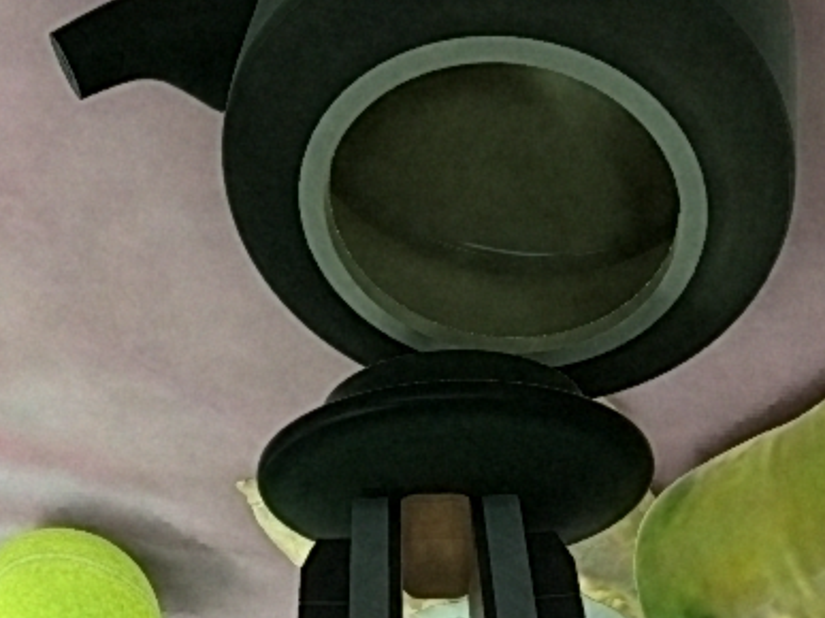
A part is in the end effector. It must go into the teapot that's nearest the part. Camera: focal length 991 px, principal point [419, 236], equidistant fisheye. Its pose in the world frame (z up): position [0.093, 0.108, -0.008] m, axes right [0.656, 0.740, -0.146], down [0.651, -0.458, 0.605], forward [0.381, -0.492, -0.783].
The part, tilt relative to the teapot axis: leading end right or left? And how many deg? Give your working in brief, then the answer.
Leading end at [453, 420]
20 mm back along its center line: [457, 537]
If it were straight, that would be at [436, 522]
The difference has a component of 23.2 px right
At about 6.87 px/mm, that's 23.2 / 6.87 = 3.4 mm
Its back end leans asin(3.4 / 20) = 10° that way, so its leading end points left
=> 10 deg left

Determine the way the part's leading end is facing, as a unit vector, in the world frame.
[-0.27, 0.03, -0.96]

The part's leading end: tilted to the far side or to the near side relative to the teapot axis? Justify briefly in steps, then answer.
If it were straight, the part would be seen about 49° from end-on
It's seen about 61° from end-on
Its back end leans 61 - 49 = 12° to the far side, so its leading end points to the near side
=> Near side

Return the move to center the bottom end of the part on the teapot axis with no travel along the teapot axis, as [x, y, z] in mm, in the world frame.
[-22.0, 26.1, 0.0]

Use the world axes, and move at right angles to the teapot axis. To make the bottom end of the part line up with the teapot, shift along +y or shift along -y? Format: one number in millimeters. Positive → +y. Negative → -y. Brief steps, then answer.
Move right ≈ 2.4 mm, along [0.72, 0.70, 0.00]
Move to the far side ≈ -34.1 mm, along [0.70, -0.72, 0.00]
y: 2.4 × 0.7 + -34.1 × -0.72 = 26.2 mm
=> 26.2

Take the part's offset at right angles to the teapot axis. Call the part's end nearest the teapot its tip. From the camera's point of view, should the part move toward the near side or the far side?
Toward the near side.

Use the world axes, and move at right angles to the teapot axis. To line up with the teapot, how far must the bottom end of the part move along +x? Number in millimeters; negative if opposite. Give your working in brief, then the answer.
Move right ≈ 2.4 mm, along [0.72, 0.70, 0.00]
Move to the far side ≈ -34.1 mm, along [0.70, -0.72, 0.00]
x: 2.4 × 0.72 + -34.1 × 0.7 = -22.1 mm
=> -22.1

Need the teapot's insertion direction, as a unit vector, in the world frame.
[0.00, 0.00, -1.00]

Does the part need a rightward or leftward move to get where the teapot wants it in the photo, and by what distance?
Rightward, 2.4 mm

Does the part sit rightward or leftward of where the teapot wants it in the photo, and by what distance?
Leftward, 2.4 mm

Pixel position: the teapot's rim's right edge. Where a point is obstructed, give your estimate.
[678, 250]

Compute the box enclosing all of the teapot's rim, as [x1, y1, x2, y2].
[324, 63, 681, 353]

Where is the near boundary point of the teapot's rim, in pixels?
[524, 63]

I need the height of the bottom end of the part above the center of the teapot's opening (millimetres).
7.4

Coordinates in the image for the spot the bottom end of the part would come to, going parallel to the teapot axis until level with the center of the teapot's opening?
[459, 387]

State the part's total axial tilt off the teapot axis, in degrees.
16
